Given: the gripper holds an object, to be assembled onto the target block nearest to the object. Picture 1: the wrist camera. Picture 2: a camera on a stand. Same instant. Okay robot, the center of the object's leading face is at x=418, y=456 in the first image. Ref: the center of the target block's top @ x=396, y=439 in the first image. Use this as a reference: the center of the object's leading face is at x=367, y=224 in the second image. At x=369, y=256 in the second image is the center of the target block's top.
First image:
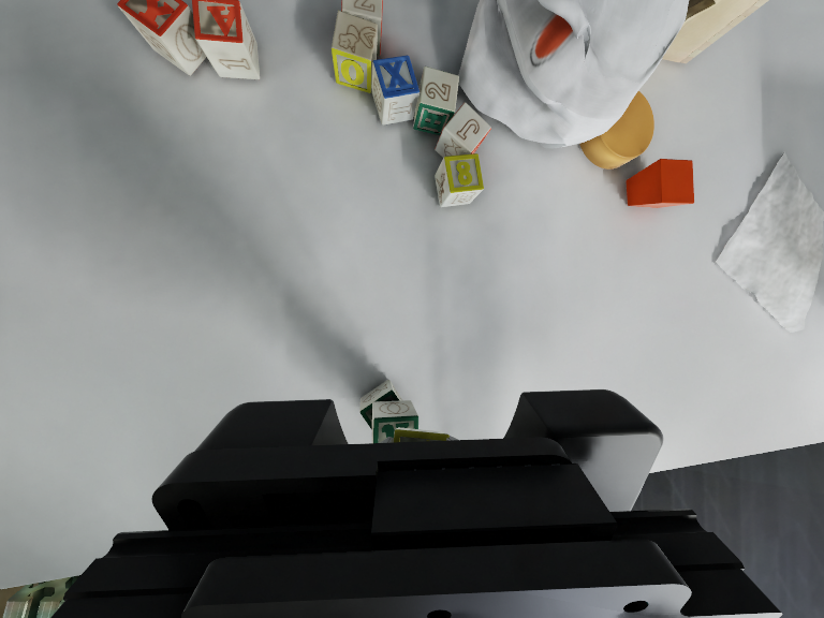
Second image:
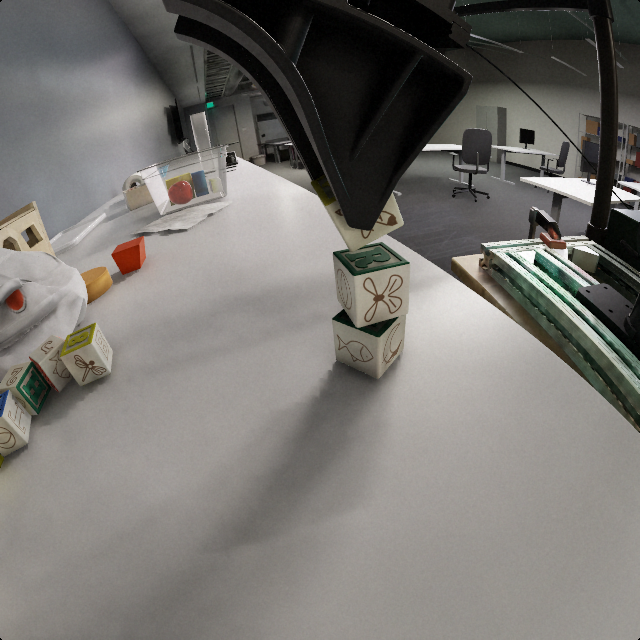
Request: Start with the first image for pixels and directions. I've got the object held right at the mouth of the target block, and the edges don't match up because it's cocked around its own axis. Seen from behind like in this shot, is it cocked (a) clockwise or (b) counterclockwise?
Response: a
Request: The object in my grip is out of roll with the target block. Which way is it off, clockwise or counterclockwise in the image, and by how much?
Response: Clockwise, by 6.0°.
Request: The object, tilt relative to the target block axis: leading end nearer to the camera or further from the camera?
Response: further
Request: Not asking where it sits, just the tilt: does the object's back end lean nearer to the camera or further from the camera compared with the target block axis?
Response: nearer
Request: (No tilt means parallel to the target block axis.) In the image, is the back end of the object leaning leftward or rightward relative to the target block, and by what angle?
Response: Leftward, 2.5°
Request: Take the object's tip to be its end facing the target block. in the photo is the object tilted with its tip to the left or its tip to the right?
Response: right
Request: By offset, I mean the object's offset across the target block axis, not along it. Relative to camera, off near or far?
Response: Far
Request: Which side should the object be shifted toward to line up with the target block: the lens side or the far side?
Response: the lens side
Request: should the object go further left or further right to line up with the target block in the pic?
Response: further left
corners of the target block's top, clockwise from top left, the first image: x=373, y=418, x=419, y=415, x=418, y=460, x=372, y=464
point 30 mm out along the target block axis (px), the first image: x=402, y=468
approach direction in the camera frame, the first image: [-0.17, 0.00, 0.98]
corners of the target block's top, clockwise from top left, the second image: x=331, y=251, x=383, y=240, x=411, y=262, x=353, y=275
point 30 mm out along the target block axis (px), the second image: x=366, y=196
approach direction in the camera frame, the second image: [0.11, 0.80, 0.58]
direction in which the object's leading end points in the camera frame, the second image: [0.43, 0.53, 0.73]
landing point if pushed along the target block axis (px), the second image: x=368, y=245
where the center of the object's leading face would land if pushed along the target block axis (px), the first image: x=414, y=445
